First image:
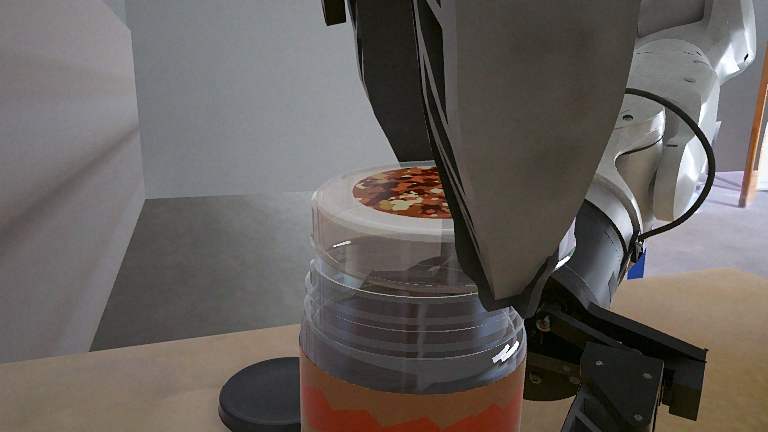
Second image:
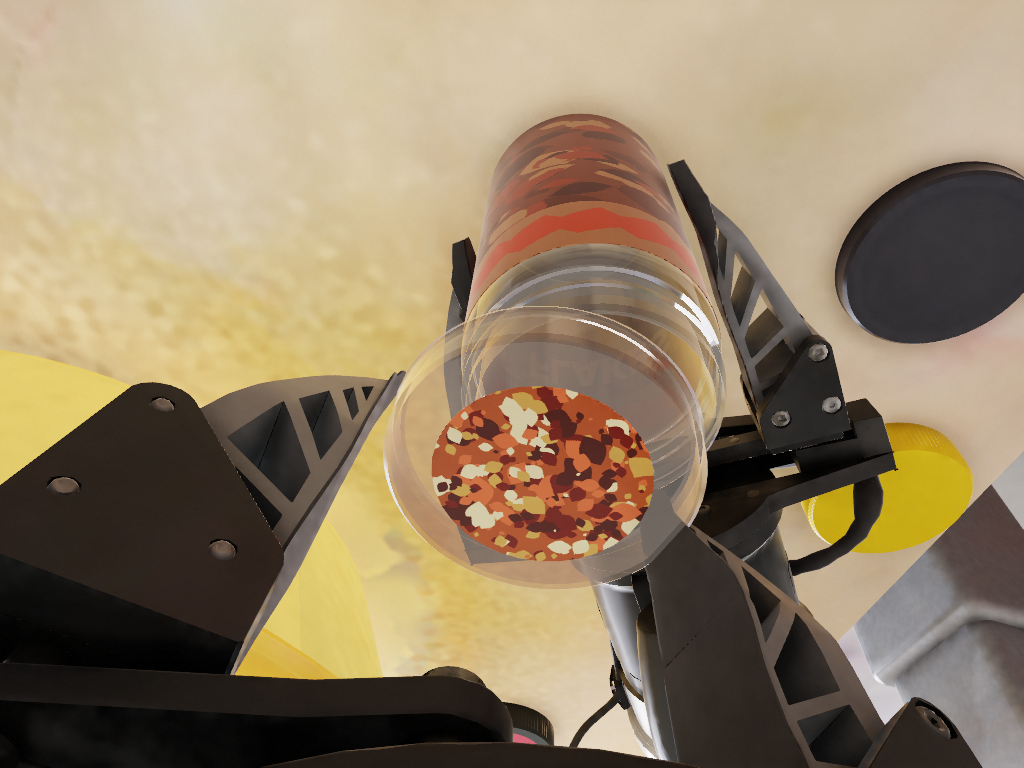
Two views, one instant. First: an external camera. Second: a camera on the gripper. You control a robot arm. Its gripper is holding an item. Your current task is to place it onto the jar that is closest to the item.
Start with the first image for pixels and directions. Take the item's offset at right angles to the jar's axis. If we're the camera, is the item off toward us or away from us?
toward us
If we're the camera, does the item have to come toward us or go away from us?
away from us
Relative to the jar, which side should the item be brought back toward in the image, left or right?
Left
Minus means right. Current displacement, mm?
-6.5 mm
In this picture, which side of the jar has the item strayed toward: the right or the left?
It has strayed toward the right.
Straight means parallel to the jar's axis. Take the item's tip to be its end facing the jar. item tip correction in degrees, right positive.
-1.7
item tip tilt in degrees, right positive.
1.7
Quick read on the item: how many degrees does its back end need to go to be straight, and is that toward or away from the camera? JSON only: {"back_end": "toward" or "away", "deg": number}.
{"back_end": "away", "deg": 6.5}
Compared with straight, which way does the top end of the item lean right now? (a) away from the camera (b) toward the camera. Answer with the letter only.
b
